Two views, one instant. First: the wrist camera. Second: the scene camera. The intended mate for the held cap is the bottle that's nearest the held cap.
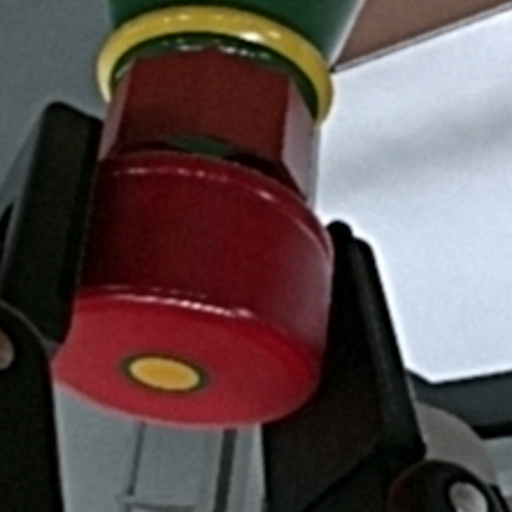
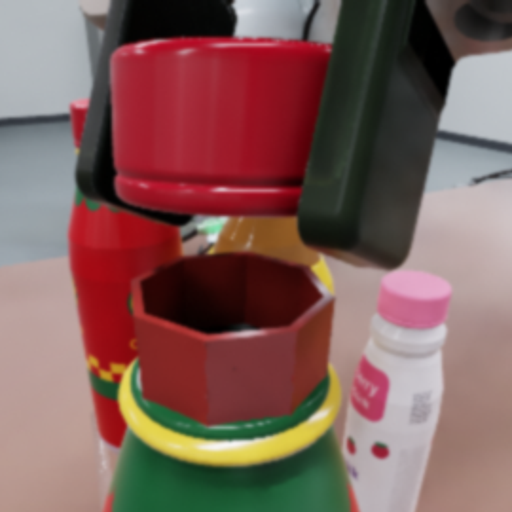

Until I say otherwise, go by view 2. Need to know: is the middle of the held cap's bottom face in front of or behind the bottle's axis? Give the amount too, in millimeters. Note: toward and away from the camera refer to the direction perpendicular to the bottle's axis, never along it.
6.6 mm behind

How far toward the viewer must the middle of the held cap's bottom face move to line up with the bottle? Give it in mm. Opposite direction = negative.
6.6

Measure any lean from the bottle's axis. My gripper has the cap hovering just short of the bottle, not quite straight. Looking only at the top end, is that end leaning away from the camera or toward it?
Away from the camera.

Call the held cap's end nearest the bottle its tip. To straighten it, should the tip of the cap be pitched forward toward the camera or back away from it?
The tip should be pitched back away from the camera.

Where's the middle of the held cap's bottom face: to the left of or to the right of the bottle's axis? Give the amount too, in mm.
1.7 mm right

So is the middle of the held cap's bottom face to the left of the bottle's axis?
no

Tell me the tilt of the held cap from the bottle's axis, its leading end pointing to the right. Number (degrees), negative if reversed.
-1.1

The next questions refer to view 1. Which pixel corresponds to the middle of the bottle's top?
(198,189)

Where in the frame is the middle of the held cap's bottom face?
(189,240)

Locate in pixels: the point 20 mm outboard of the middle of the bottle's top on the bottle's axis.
(177,322)

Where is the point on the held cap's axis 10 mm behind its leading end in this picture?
(176,308)

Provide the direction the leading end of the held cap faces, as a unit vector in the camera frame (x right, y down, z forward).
[0.13, -0.67, 0.73]

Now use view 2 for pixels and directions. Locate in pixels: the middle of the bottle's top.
(230,288)

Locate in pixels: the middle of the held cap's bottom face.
(241,200)

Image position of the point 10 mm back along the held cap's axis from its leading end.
(243,126)

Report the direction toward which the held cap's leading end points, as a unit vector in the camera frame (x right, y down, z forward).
[-0.03, 0.93, 0.37]

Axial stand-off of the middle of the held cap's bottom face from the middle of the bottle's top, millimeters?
11.2 mm

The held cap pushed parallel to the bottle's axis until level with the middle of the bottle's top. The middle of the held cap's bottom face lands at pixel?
(241,270)

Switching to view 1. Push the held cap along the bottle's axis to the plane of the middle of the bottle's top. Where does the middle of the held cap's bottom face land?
(201,164)

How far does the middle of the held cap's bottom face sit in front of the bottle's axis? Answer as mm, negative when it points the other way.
6.9

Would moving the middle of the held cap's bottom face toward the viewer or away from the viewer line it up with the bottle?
away
